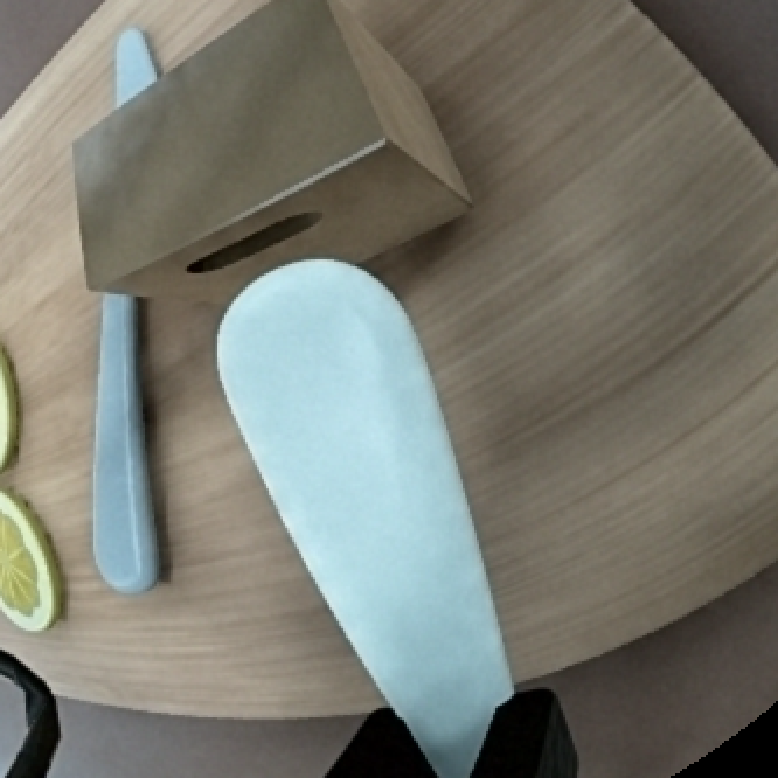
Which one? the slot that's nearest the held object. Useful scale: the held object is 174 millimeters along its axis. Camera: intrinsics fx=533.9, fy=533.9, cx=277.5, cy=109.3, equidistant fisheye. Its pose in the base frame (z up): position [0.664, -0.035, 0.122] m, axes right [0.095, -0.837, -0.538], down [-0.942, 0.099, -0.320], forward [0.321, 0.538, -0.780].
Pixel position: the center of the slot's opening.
[251, 245]
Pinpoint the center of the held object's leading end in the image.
[276, 269]
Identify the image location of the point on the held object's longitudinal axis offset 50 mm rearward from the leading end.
[422, 637]
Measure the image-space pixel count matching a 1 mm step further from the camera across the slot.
2.0
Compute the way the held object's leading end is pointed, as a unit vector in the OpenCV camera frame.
[-0.33, -0.85, 0.42]
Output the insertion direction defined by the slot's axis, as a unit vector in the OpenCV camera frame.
[-0.26, -0.82, 0.52]
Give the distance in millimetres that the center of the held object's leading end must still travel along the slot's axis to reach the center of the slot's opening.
9 mm
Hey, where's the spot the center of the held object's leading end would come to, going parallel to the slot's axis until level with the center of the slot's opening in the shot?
[257, 198]
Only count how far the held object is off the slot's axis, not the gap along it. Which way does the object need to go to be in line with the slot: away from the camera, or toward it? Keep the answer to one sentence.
It needs to go away from the camera.
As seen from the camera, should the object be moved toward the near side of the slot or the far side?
far
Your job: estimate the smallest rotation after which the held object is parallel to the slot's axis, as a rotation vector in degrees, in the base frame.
[-3, 7, -1]
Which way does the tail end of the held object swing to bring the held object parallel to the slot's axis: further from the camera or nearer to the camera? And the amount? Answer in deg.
Nearer, 6°
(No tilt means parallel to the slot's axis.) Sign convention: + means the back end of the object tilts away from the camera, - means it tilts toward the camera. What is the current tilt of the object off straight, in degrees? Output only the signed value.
+6
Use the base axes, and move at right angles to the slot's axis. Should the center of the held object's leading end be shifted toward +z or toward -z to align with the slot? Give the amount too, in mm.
-z, 14 mm
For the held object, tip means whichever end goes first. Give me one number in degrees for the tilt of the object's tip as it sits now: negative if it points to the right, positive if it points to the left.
+4°
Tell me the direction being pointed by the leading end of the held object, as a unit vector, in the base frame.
[0.90, 0.42, 0.13]
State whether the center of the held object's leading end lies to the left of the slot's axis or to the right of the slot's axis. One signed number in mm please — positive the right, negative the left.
2
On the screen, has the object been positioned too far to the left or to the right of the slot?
It has been positioned too far to the right.
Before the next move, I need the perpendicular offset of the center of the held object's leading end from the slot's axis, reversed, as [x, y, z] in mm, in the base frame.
[-4.6, 10.0, -13.6]
